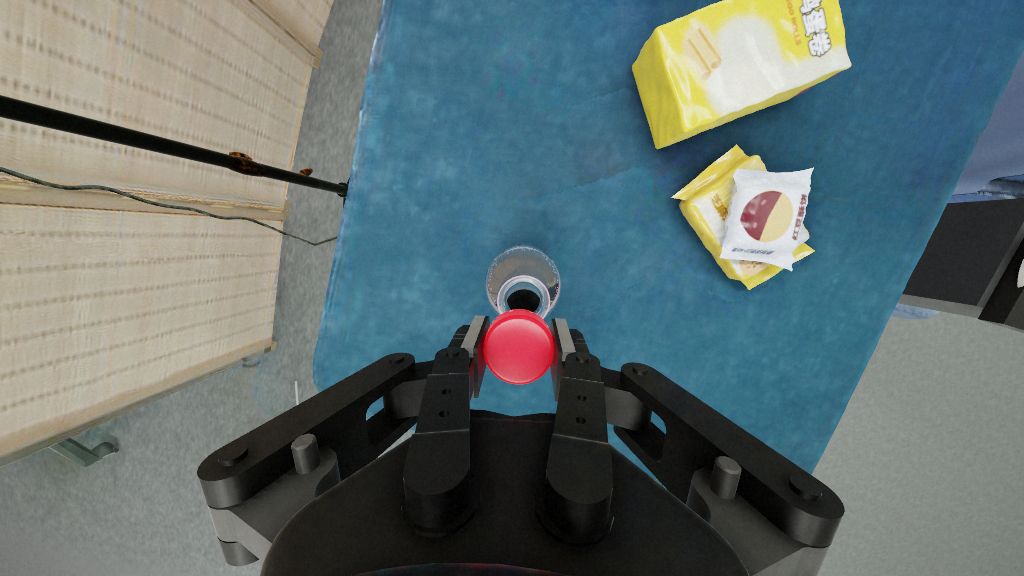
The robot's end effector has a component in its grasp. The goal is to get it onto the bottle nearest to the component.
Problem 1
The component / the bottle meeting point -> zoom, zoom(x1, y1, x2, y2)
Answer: zoom(440, 270, 580, 410)
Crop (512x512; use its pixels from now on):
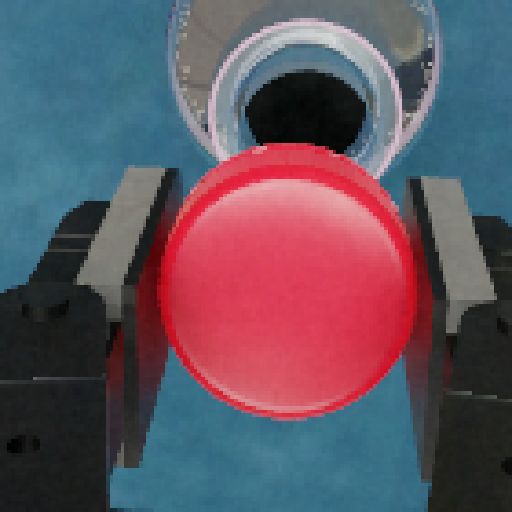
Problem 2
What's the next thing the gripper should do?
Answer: Swing the component's tail end 6° toward the bottom of the picture, pivoting on its leading end. Shift the component 2.4 mm to the right and 7.5 mm toward the top of the picture. Then slide it straight on.
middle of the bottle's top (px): (306, 138)
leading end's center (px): (288, 262)
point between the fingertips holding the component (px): (289, 259)
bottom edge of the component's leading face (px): (288, 380)
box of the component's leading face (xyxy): [169, 143, 408, 379]
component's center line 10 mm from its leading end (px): (288, 281)
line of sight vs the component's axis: 13°
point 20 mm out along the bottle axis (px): (307, 170)
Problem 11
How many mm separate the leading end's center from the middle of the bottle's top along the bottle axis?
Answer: Hard to tell from nearly end-on: probably 33 to 53 mm. A side view would settle it.
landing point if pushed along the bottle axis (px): (291, 184)
